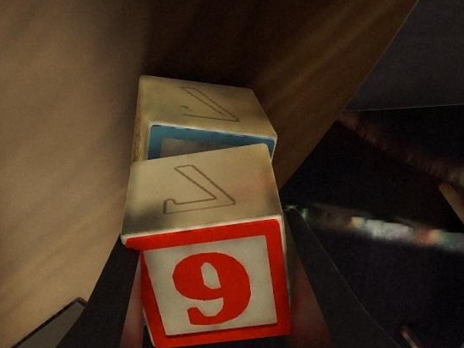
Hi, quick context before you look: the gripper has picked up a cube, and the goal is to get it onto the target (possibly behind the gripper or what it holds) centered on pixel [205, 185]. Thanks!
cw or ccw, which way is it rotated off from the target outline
ccw
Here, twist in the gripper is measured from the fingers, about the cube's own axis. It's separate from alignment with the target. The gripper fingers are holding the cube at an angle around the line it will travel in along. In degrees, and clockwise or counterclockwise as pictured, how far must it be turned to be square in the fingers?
10 degrees, clockwise
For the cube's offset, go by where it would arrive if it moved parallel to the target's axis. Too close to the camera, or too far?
Too far.
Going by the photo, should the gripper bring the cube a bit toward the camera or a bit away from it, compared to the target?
A bit toward the camera, 3 mm.
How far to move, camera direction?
3 mm toward the camera.
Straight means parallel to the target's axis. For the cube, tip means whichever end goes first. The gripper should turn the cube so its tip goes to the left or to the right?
So the tip goes to the left.
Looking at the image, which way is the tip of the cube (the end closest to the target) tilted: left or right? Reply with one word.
right
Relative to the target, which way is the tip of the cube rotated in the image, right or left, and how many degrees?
Right, 5 degrees
